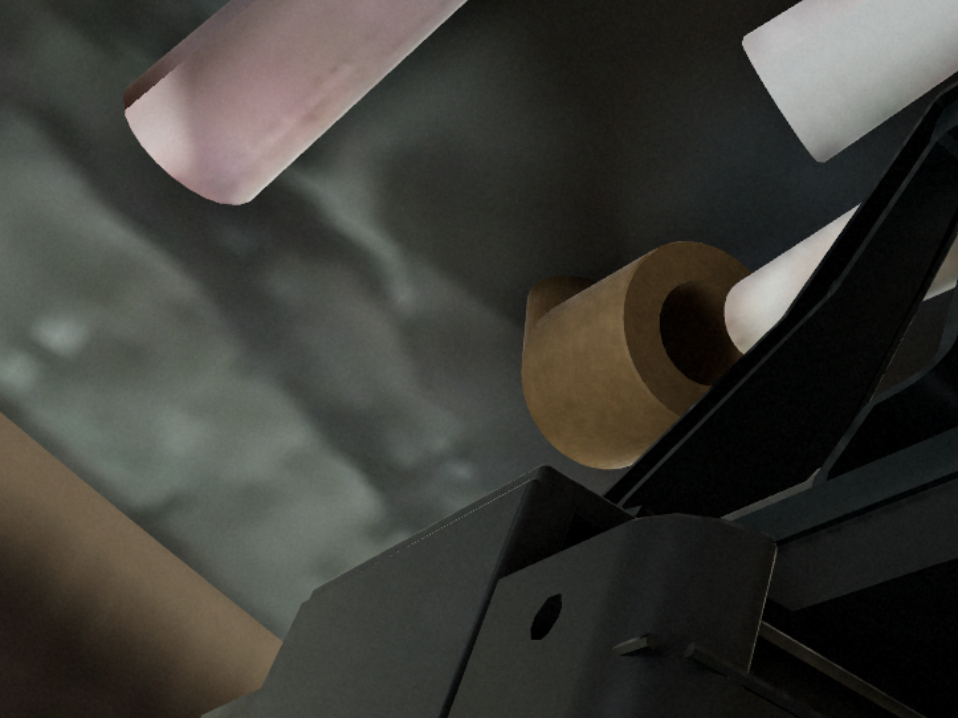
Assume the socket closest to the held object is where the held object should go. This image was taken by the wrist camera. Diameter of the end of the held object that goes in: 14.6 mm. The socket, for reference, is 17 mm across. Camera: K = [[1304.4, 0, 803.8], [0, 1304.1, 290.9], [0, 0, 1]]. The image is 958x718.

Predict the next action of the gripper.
Swing the held object's tail end 2.5 deg down in the image and 2.9 deg closer to the camera, pivoting on its leading end. Shift the held object 2 mm up in the image and 3 mm farther from the camera. Then slide it straight in.

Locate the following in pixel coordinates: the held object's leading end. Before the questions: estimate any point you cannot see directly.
(757, 324)

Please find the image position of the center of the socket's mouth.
(706, 332)

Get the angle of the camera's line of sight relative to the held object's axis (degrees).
44.0 deg

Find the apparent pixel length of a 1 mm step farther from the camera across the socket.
5.1

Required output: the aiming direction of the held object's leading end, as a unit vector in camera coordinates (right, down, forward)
[-0.64, 0.35, 0.69]

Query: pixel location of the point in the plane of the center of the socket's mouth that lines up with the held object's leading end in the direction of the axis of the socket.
(698, 350)

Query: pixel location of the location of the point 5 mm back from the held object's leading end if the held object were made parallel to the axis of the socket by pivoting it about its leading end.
(778, 314)

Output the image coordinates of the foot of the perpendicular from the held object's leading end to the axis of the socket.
(764, 305)
